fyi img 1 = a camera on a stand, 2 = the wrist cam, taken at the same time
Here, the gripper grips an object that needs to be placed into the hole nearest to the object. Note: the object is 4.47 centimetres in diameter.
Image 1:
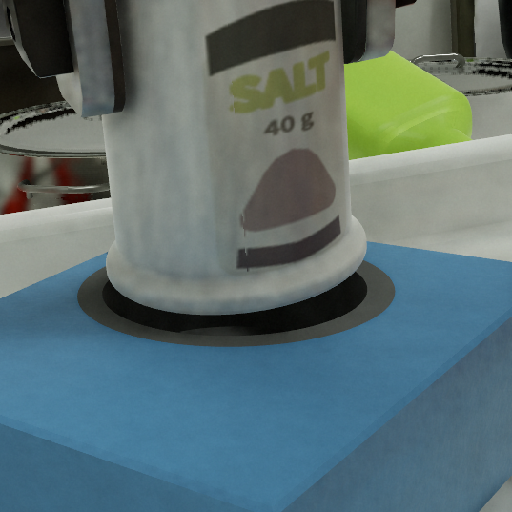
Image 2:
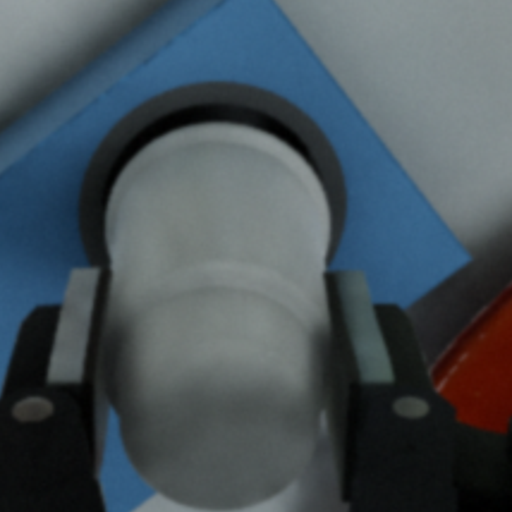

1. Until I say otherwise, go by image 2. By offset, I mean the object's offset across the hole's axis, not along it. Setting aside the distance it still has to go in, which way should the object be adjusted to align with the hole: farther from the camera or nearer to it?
Nearer
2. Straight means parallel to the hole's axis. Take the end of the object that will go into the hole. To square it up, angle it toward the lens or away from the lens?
Away from the lens
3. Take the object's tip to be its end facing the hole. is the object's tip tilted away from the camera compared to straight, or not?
no
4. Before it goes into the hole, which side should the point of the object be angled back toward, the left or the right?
It should be angled back toward the left.
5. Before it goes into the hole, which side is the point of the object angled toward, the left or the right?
It's angled toward the right.
